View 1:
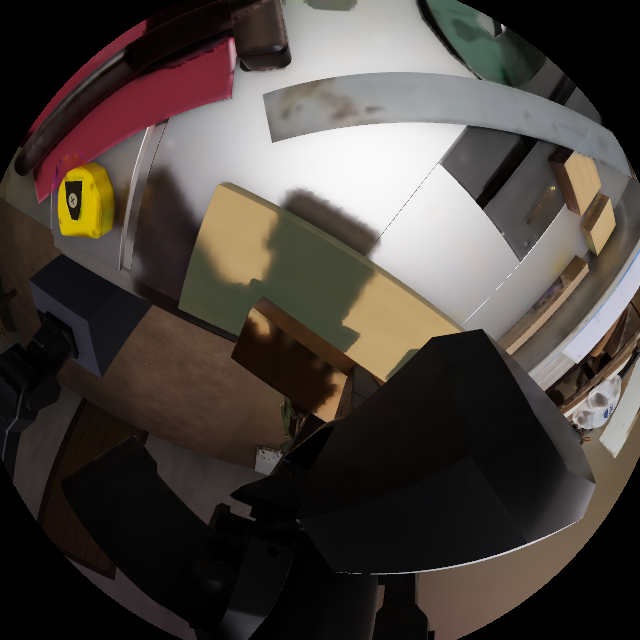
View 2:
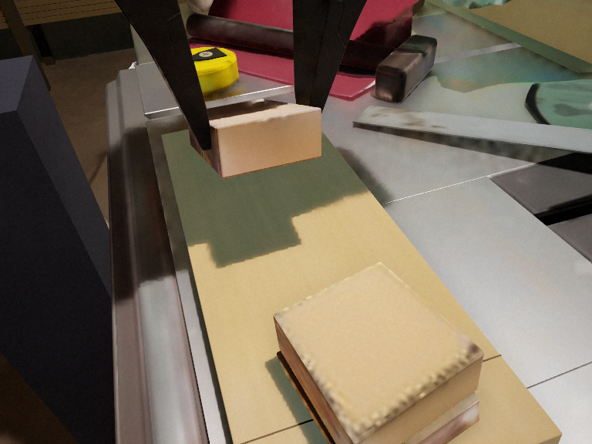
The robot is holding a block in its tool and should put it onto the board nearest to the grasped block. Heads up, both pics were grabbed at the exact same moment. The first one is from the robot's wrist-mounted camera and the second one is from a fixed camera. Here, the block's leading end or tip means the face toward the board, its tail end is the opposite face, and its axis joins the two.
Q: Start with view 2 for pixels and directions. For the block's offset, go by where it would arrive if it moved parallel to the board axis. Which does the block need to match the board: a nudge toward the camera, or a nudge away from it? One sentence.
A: It needs a nudge toward the camera.

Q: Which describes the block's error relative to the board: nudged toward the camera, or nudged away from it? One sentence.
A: It's nudged away from the camera.

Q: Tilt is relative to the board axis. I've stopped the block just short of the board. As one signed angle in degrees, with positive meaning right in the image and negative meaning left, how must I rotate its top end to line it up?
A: 3°

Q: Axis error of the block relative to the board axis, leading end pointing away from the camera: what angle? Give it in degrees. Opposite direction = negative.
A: -21

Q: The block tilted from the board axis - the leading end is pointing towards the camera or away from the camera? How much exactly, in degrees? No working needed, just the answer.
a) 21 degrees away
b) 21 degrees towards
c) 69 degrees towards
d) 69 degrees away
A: b

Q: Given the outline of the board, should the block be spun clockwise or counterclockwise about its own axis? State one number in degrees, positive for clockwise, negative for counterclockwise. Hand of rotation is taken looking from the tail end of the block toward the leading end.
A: +3
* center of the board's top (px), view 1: (348, 330)
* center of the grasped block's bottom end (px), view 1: (311, 362)
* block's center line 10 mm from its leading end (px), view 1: (306, 371)
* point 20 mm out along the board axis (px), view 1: (351, 349)
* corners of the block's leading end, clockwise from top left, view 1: (264, 295), (391, 381), (351, 415), (242, 342)
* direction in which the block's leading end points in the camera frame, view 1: [0.28, -0.42, 0.86]
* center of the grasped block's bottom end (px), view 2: (248, 150)
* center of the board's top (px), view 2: (291, 229)
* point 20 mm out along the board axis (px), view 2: (288, 197)
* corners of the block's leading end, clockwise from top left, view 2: (190, 147), (264, 132), (328, 155), (222, 179)
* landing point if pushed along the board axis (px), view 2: (255, 206)
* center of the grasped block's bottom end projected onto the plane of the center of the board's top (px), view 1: (312, 327)

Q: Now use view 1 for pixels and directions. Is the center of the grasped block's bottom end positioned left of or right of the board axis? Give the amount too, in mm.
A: 26.1 mm left

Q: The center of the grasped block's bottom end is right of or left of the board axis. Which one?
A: left
